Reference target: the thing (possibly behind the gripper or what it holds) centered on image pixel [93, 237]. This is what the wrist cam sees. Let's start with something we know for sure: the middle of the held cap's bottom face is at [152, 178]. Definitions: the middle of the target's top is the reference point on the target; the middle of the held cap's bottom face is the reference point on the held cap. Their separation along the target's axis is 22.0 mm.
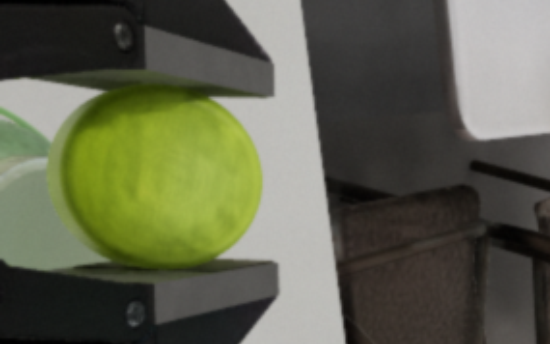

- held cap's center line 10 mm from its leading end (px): [169, 177]
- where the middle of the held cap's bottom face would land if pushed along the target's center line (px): [65, 180]
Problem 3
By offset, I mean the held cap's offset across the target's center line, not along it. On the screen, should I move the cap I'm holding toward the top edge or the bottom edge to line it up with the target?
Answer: bottom
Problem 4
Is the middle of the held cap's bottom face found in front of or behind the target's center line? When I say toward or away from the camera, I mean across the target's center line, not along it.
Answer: in front
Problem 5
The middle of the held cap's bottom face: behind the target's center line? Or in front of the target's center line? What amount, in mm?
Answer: in front, 5 mm
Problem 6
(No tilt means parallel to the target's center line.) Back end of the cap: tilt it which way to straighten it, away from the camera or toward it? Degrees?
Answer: Away from the camera, 25.3°
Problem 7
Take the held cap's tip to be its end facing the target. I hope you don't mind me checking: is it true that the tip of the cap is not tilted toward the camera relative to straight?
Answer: Yes
